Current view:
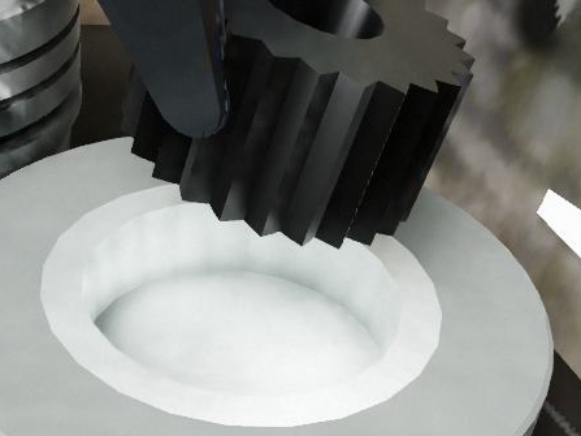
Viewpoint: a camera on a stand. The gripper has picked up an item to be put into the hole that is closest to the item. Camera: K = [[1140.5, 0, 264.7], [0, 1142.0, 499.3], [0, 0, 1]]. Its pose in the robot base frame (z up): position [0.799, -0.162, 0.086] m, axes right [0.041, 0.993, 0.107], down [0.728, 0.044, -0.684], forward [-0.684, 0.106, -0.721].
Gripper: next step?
Tilt the item's rear end 12° left and 3° towards the camera, pivoting on its leading end. Move the item 7.2 mm towards the camera. Then slide it straight in.
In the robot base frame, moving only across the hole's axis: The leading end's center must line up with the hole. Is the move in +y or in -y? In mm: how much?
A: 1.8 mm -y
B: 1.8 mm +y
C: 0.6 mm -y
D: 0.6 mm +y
A
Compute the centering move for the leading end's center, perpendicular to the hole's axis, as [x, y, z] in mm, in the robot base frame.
[7.0, -1.8, 0.0]
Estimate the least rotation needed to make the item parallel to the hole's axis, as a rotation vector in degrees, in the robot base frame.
[12, 2, 0]
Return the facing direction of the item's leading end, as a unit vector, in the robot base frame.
[0.03, -0.21, -0.98]
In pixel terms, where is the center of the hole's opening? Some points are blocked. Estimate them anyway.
(244, 289)
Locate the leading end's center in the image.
(268, 157)
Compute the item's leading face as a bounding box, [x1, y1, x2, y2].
[120, 78, 408, 249]
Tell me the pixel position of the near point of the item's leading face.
(260, 237)
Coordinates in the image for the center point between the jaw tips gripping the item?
(291, 92)
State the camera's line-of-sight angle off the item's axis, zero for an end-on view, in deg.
64
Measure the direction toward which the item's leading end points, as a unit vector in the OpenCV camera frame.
[-0.31, 0.68, 0.66]
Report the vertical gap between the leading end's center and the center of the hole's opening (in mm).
15.9
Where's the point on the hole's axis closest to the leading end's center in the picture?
(255, 186)
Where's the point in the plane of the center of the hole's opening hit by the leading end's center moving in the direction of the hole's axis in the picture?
(255, 260)
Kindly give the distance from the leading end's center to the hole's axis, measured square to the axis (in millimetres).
7.2
